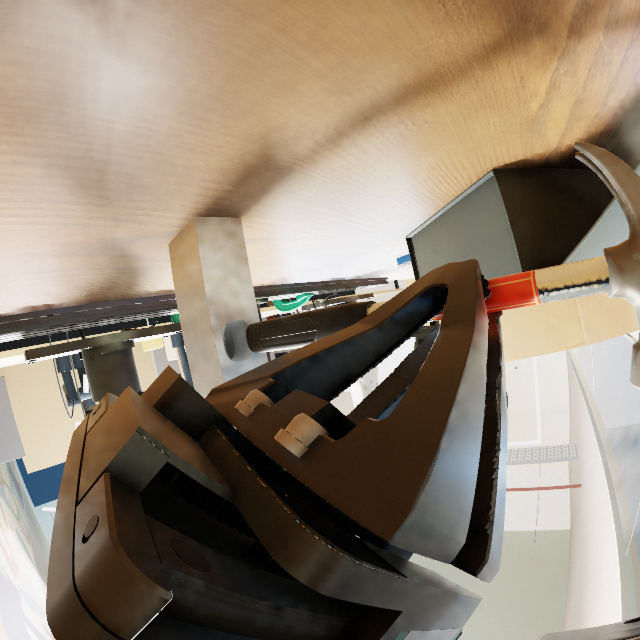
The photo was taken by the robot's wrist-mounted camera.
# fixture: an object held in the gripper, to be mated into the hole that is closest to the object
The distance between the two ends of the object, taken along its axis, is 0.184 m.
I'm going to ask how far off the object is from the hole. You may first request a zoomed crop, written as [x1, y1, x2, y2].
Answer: [190, 250, 320, 380]
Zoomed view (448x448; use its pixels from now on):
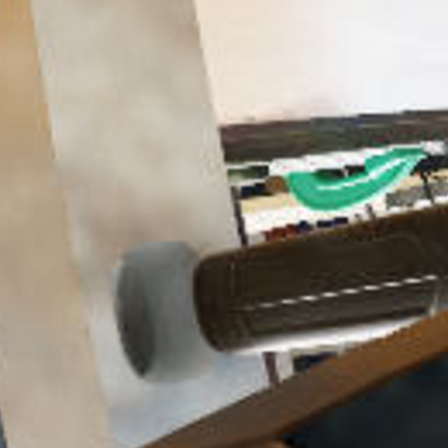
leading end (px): [217, 305]
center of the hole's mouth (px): [167, 312]
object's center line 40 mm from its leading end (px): [380, 276]
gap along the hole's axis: 0.1 mm
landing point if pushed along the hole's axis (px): [216, 305]
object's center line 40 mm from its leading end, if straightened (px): [376, 276]

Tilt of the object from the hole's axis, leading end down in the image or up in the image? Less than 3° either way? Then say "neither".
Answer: neither

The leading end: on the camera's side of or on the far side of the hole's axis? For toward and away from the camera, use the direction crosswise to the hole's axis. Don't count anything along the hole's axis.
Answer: far side

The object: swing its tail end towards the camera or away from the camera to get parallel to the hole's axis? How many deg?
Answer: towards, 1°

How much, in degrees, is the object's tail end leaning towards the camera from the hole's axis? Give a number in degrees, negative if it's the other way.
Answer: -1
